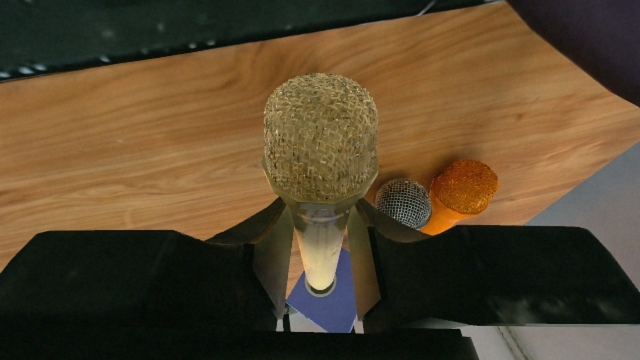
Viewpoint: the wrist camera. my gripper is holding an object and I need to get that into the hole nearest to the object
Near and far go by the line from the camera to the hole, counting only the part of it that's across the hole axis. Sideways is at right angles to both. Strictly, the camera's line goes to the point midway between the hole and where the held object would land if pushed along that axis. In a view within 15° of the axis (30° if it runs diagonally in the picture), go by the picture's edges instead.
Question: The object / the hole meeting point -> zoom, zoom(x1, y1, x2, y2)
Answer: zoom(250, 220, 350, 320)
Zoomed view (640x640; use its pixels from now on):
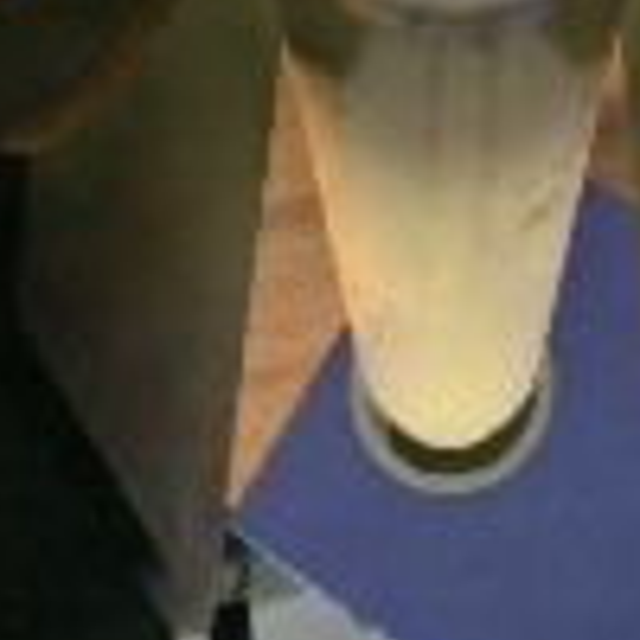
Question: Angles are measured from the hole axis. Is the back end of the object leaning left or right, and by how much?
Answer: Right, 6°
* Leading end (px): (449, 374)
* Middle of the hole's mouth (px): (451, 379)
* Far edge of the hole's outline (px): (418, 297)
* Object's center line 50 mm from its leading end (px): (449, 290)
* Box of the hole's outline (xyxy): [364, 289, 538, 476]
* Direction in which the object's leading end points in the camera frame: [0.00, 0.62, 0.79]
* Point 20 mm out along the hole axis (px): (439, 349)
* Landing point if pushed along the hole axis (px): (450, 377)
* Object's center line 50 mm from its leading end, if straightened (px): (415, 290)
